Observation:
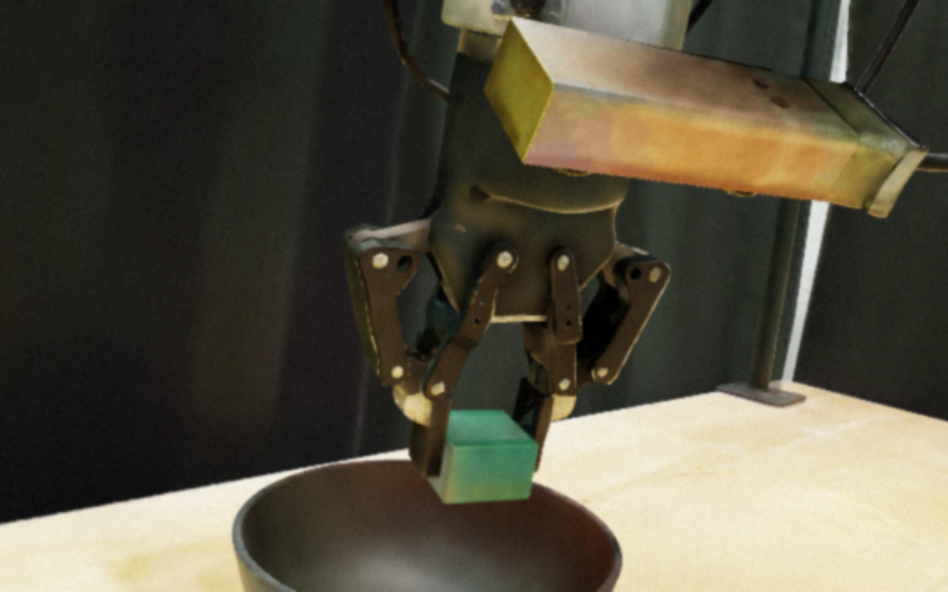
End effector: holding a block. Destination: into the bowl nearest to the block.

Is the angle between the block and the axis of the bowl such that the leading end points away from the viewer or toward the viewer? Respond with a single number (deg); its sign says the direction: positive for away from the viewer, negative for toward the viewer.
5.9
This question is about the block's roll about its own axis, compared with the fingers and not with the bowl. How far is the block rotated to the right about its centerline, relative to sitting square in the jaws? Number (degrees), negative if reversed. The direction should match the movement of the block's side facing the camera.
-0.7
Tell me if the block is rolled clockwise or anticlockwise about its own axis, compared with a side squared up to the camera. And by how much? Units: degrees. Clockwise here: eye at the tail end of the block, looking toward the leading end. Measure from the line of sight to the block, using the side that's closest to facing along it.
anticlockwise, 26.9°
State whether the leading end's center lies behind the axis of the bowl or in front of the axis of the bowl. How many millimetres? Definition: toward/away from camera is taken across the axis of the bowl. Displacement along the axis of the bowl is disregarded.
in front, 1.0 mm
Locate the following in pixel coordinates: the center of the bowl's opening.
(430, 525)
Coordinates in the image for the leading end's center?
(471, 481)
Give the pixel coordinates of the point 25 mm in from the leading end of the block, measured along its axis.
(480, 429)
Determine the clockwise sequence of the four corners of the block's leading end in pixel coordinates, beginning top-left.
(414, 464), (494, 460), (530, 500), (443, 505)
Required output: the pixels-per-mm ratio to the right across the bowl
2.3
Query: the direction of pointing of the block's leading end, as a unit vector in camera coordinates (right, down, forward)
[-0.15, 0.96, 0.23]
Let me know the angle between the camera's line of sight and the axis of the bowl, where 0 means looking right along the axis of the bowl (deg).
66.6°
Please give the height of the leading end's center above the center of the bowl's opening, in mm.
22.3 mm
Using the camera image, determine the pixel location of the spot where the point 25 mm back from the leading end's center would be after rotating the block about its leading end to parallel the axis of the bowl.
(476, 426)
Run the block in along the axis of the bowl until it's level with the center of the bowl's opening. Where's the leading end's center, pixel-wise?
(466, 530)
